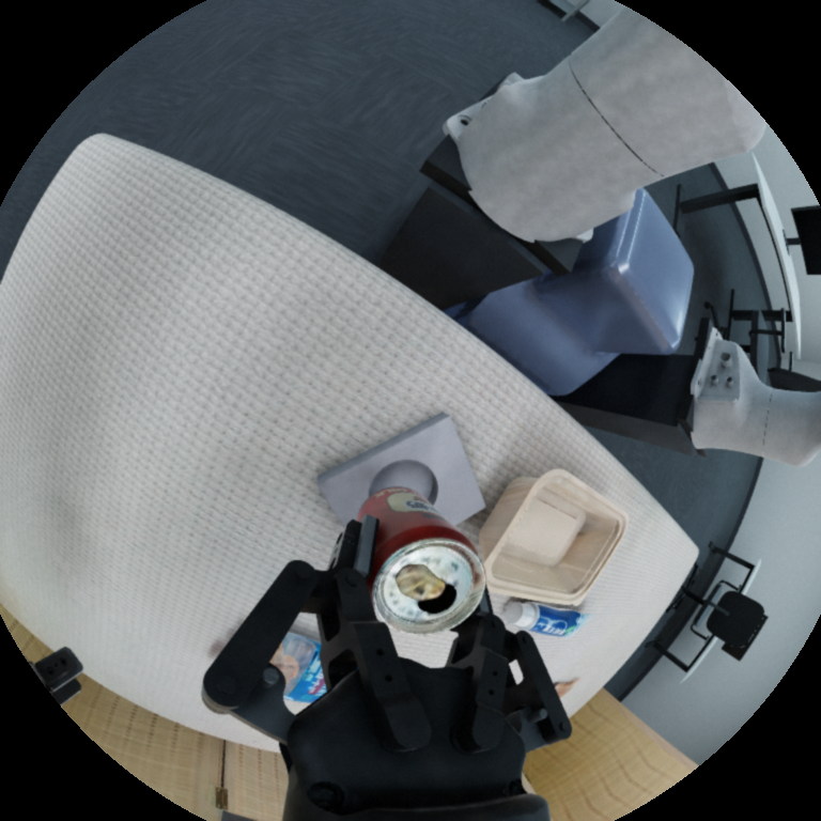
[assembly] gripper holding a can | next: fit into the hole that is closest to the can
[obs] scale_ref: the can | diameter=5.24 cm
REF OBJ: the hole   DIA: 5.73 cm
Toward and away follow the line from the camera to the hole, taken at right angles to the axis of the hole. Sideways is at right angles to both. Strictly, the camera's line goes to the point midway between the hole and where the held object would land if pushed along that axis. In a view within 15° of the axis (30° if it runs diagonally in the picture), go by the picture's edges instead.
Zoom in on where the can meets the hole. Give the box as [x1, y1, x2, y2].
[280, 390, 560, 670]
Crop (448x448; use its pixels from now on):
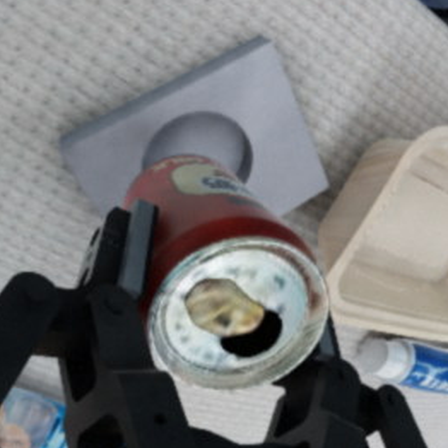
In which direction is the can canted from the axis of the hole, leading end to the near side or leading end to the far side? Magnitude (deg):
10° to the far side
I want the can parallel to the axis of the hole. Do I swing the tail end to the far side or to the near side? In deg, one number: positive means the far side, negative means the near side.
+10
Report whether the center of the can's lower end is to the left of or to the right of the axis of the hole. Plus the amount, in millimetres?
16.4 mm left
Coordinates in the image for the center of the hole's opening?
[198, 165]
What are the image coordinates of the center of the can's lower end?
[184, 214]
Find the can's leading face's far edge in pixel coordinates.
[213, 261]
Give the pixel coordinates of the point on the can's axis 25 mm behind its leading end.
[196, 236]
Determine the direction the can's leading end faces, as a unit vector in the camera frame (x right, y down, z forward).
[-0.21, 0.01, 0.98]
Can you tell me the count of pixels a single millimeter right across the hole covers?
2.0
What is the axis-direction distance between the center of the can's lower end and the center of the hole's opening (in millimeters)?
43.9
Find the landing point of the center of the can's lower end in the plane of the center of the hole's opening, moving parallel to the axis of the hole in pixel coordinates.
[164, 171]
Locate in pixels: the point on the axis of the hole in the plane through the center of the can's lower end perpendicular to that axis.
[225, 206]
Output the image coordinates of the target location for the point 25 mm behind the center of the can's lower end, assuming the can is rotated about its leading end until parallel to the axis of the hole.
[200, 245]
